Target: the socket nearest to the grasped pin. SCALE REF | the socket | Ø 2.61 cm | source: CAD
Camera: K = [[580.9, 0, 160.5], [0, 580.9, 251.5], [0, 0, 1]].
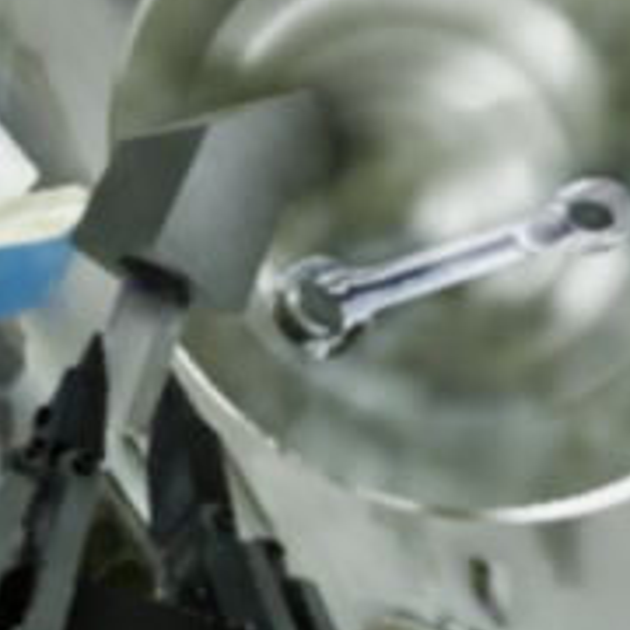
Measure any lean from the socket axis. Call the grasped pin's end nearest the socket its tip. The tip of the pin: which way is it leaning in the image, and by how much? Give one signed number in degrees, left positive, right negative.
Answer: 4°
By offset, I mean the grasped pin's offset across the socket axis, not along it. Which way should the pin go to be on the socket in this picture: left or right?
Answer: left
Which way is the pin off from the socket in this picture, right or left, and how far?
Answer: Right, 3.3 mm
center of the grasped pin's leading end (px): (158, 287)
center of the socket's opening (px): (153, 275)
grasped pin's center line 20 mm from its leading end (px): (138, 343)
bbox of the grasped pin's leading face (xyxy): [124, 270, 193, 302]
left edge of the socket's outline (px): (117, 259)
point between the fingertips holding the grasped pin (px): (127, 352)
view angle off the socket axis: 74°
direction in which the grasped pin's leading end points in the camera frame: [0.33, -0.87, 0.36]
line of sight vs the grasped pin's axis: 72°
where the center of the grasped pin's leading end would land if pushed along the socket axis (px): (162, 279)
